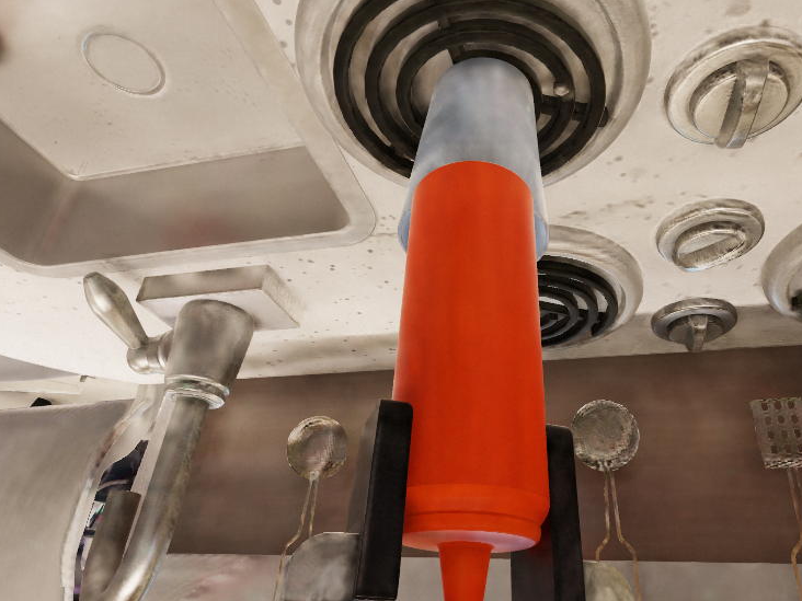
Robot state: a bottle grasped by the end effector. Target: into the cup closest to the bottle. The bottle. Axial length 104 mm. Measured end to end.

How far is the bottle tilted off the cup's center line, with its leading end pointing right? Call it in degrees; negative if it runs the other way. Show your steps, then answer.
Leading end at (472, 200)
50 mm back along its center line: (468, 365)
If it were straight, that would be at (464, 366)
The difference has a component of 4.1 px right
At about 4.33 px/mm, that's 4.1 / 4.33 = 0.9 mm
Its rear end leans asin(0.9 / 50) = 1° that way, so its leading end points left
So: -1
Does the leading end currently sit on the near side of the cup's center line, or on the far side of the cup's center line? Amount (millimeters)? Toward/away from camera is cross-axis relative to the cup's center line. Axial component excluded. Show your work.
Leading end at (472, 200), cup at (472, 239)
Gap along the axis ≈ 5.0 mm
Pushed straight in, it lands at (473, 187)
Its miss has a component of 52.5 px to the near side
Scale that way ≈ 2.12 px/mm
Offset = 52.5 / 2.12 = 24.8 mm
So: 24.8 mm to the near side
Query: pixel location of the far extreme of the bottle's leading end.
(471, 237)
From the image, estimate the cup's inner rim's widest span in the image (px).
145
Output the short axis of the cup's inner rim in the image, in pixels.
87
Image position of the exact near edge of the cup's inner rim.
(475, 191)
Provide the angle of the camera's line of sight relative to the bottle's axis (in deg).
49
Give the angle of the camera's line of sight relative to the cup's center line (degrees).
53
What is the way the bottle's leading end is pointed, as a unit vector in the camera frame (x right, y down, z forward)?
[0.03, -0.84, 0.54]
